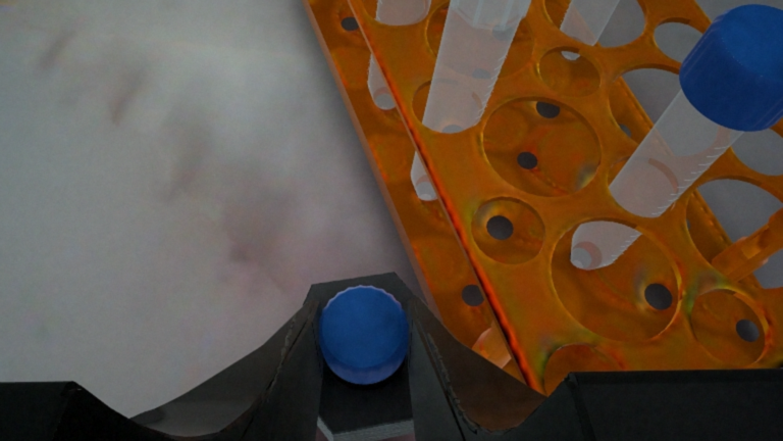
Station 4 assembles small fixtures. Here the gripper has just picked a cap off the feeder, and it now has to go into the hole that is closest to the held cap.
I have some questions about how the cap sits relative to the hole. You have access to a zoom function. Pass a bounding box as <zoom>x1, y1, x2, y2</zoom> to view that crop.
<zoom>240, 271, 410, 441</zoom>
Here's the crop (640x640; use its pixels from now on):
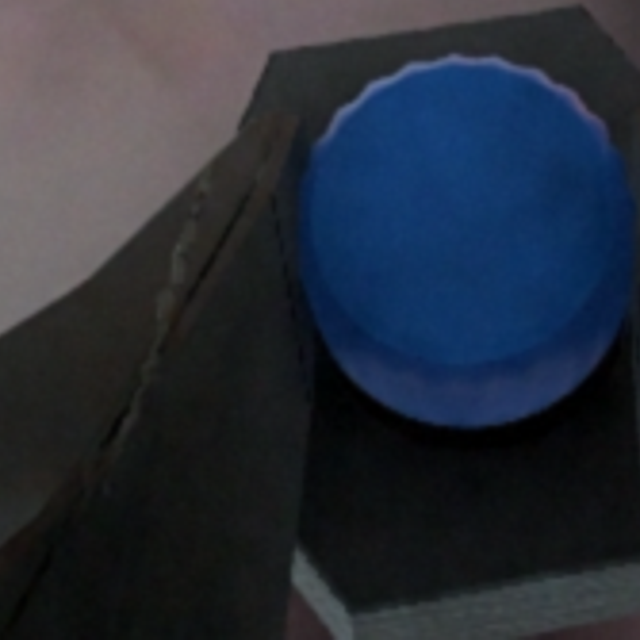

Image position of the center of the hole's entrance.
[473, 288]

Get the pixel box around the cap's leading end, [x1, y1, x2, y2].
[307, 106, 631, 426]

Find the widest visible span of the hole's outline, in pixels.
319

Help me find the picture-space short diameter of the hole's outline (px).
313

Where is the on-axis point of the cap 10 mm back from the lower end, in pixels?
[464, 221]

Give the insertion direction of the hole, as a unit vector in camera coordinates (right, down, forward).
[-0.06, 0.45, 0.89]

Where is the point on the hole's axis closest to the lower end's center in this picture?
[477, 249]

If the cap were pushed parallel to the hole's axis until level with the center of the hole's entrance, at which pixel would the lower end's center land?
[466, 300]

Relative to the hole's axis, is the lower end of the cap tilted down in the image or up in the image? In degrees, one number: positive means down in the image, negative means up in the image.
-1

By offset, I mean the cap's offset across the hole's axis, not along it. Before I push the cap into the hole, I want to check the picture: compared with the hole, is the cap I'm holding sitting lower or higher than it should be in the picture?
lower
